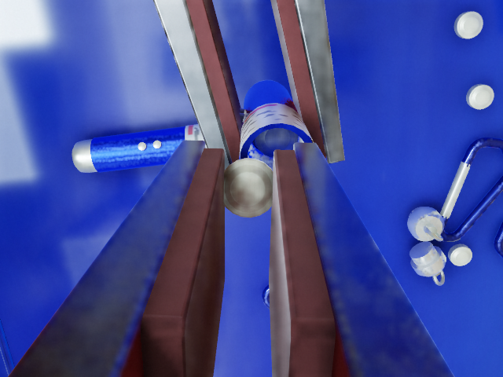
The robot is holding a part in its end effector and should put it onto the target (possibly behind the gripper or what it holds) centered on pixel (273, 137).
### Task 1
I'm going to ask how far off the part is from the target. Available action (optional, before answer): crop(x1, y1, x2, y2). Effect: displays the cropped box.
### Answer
crop(170, 100, 340, 270)
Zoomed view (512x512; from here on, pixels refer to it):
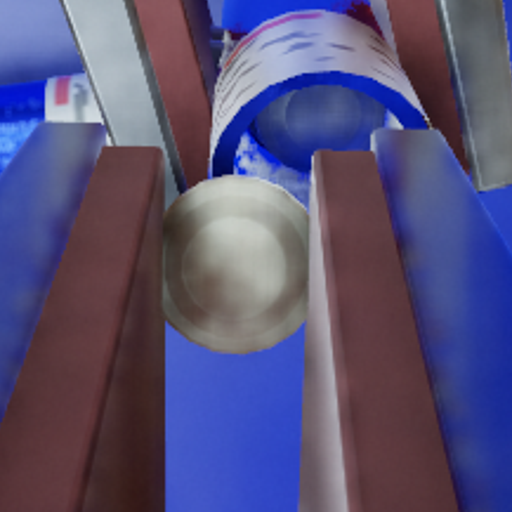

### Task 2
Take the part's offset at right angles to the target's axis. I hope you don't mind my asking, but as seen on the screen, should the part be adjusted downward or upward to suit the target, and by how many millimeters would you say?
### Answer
Upward, 2.1 mm

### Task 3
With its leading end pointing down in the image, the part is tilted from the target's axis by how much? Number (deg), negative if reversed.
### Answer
14
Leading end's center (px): (237, 260)
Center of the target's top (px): (312, 114)
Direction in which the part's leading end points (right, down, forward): [0.02, -0.11, 0.99]
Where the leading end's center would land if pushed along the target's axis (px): (245, 145)
